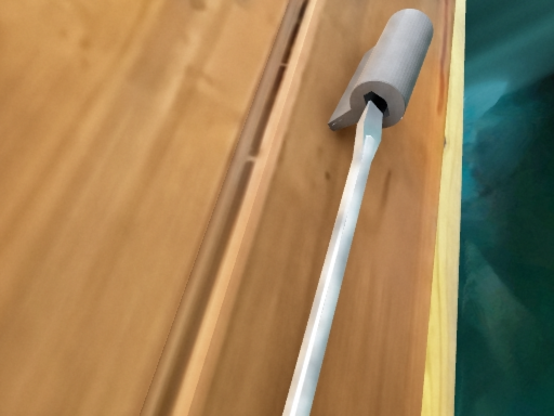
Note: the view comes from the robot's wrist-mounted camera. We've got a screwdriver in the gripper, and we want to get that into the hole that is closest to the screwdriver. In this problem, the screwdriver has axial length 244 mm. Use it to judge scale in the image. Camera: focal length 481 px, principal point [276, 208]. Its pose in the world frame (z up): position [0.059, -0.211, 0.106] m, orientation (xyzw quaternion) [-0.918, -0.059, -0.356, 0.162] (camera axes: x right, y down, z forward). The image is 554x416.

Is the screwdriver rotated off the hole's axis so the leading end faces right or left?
Left

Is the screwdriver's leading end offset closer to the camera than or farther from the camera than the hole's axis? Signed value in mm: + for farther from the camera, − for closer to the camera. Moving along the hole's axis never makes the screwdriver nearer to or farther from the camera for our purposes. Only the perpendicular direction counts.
-0.7

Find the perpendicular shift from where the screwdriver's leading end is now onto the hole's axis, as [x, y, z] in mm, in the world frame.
[0.4, -0.2, -0.5]

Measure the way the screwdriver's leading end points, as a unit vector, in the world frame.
[0.37, 0.93, 0.03]

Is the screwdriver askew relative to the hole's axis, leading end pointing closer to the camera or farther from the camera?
Closer
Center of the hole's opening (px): [376, 105]
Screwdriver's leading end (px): [375, 107]
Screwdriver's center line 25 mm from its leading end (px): [361, 161]
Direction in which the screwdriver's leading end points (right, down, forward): [0.29, -0.80, 0.53]
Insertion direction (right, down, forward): [0.37, -0.69, 0.62]
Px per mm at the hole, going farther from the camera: 2.4
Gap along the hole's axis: 2.1 mm
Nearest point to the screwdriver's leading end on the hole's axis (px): [375, 109]
